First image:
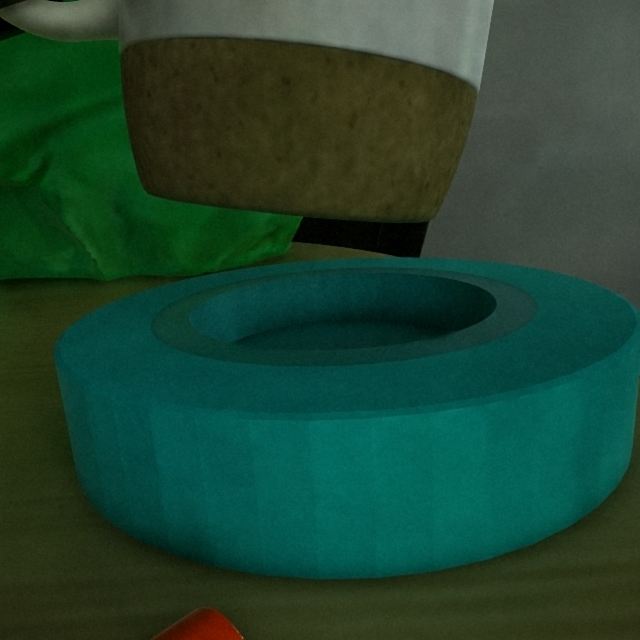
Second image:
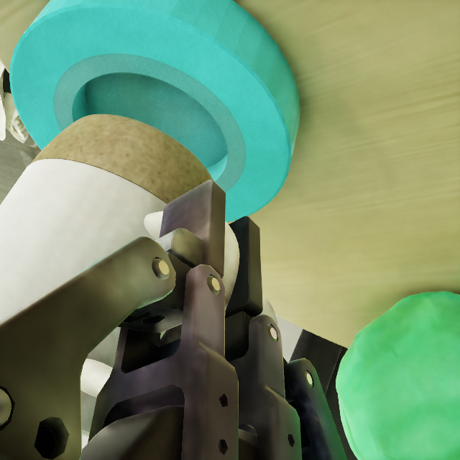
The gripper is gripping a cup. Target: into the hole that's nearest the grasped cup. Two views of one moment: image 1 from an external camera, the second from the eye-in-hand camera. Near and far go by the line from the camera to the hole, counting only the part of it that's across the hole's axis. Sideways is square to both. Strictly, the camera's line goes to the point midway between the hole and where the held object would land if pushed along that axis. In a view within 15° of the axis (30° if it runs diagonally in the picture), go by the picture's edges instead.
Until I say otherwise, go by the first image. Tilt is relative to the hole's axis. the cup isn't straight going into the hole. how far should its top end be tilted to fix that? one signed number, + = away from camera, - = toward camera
-1.7°
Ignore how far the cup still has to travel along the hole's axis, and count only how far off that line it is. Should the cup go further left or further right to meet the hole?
right
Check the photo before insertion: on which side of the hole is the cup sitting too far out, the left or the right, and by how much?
The left, 11.9 mm
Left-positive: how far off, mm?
11.9 mm
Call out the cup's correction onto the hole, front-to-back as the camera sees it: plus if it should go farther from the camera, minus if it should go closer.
+4.1 mm
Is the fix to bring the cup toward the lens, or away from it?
Away from the lens, 4.1 mm.
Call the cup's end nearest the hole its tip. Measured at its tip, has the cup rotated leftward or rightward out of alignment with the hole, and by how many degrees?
Leftward, 9.0°
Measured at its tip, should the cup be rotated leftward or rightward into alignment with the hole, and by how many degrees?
Rightward, 9.0°
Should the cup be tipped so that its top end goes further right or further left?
left
